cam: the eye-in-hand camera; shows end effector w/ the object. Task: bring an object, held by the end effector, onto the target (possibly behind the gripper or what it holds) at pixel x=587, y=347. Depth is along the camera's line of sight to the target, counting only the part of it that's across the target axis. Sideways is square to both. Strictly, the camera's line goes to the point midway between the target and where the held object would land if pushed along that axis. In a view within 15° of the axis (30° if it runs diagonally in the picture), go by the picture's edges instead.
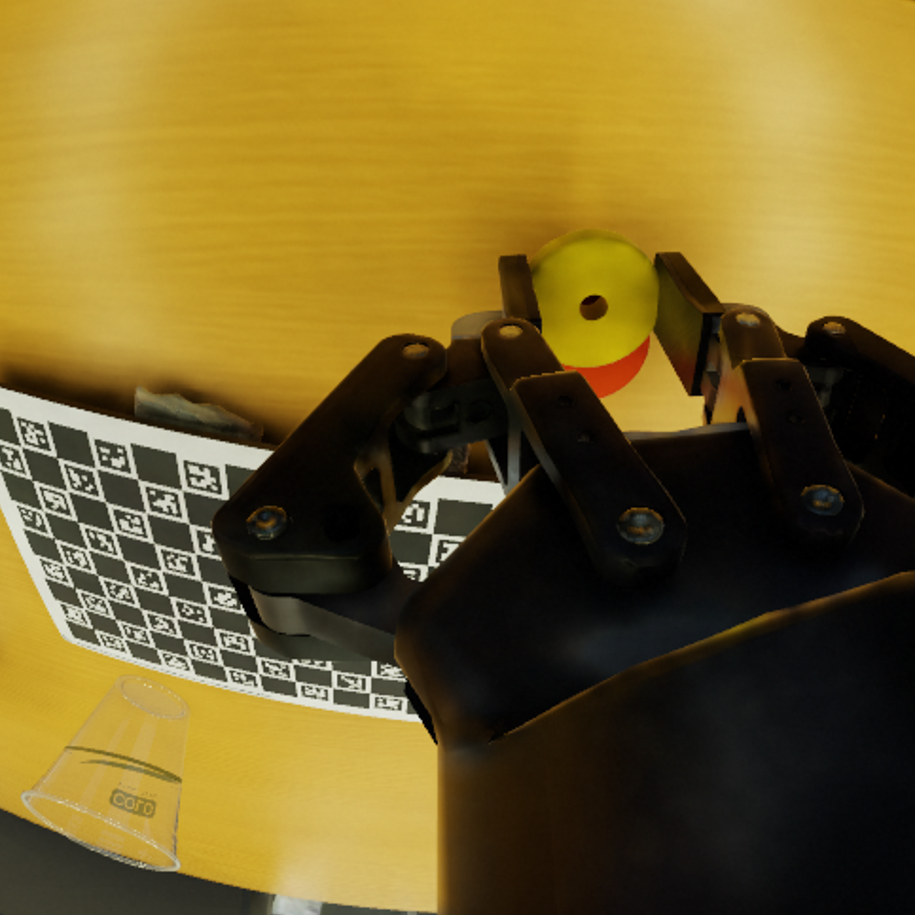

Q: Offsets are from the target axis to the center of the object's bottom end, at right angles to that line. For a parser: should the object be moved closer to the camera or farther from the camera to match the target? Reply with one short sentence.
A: It should be moved farther from the camera.

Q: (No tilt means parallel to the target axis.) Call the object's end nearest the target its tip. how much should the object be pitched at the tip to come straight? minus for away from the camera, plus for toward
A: -3.7°
